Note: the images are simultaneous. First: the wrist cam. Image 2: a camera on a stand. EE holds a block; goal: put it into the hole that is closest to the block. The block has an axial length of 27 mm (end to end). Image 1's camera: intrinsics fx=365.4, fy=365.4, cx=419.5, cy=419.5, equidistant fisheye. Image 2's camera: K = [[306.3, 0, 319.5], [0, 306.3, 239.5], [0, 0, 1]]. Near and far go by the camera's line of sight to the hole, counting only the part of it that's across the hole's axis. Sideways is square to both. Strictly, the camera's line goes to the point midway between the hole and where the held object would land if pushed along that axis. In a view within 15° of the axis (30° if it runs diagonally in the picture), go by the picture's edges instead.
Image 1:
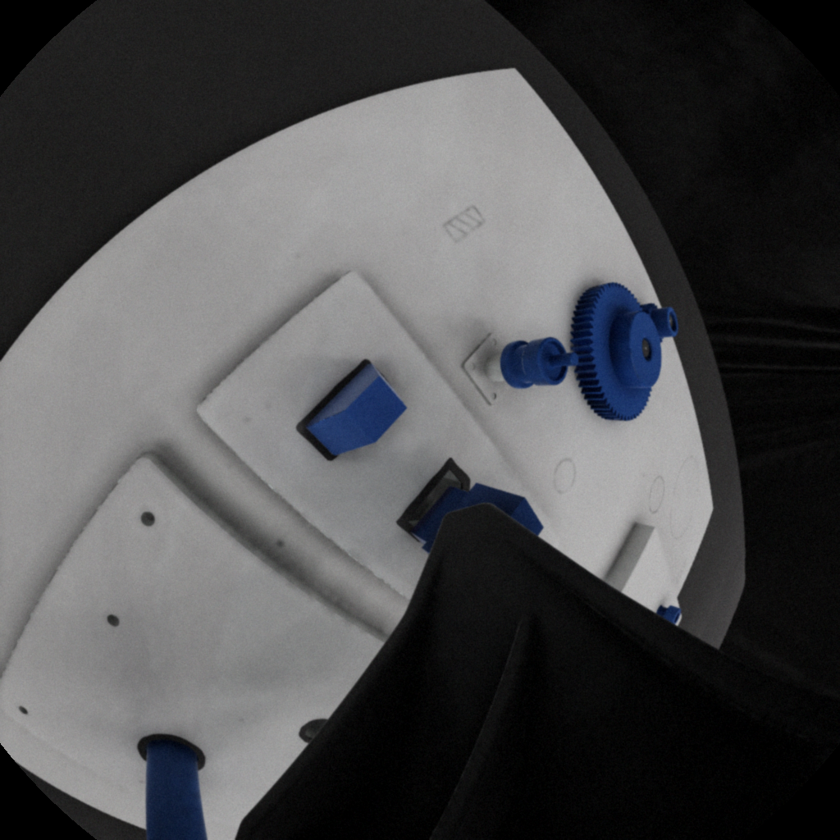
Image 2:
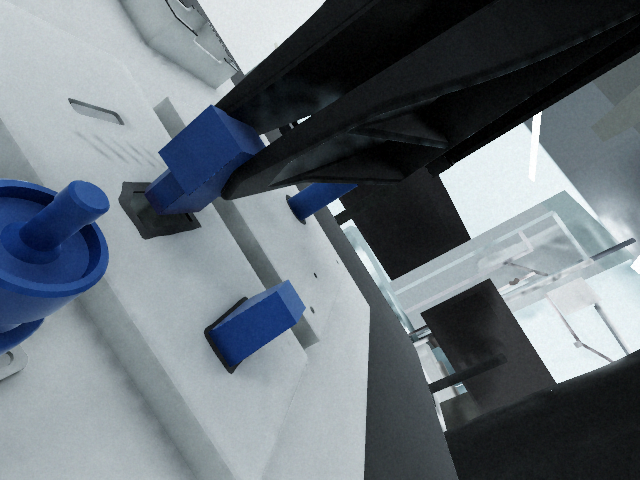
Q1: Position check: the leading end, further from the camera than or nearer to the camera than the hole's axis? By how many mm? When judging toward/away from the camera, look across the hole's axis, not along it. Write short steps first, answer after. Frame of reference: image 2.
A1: Image 2: leading end at (172, 201), hole at (161, 208)
Image 1: leading end at (438, 517), hole at (439, 505)
Let g be the gap along the axis, d the offset away from image 2's camera, and s the offset downward in image 2
s ≈ 0.2 mm
In image 2 it looks 3.1 mm out along the axis: 0.84 g + 0.54 d = 3.1
In image 1 it looks 3.1 mm across the axis (down is positive): 1.0 d + 0.01 s = 3.1
Solving: g = 1.7 mm, d = 3.1 mm
=> 3.1 mm further
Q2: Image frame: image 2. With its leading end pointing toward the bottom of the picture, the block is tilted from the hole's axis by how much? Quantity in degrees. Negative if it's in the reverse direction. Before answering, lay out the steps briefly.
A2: Leading end at (172, 201)
20 mm back along its center line: (228, 154)
If it were straight, that would be at (231, 158)
The difference has a component of 4.9 px toward the top of the picture
At about 4.38 px/mm, that's 4.9 / 4.38 = 1.1 mm
Its rear end leans asin(1.1 / 20) = 3° that way, so its leading end points toward the bottom of the picture
=> 3
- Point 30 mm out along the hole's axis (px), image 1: (515, 536)
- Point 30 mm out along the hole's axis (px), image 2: (255, 139)
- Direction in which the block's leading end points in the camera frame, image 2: [-0.80, 0.54, 0.24]
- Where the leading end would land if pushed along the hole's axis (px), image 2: (167, 204)
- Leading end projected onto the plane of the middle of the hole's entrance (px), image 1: (434, 515)
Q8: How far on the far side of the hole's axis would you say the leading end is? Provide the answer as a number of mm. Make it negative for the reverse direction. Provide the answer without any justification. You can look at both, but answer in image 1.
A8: 0.0
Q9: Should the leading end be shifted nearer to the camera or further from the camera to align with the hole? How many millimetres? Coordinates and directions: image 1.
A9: 0.0 mm
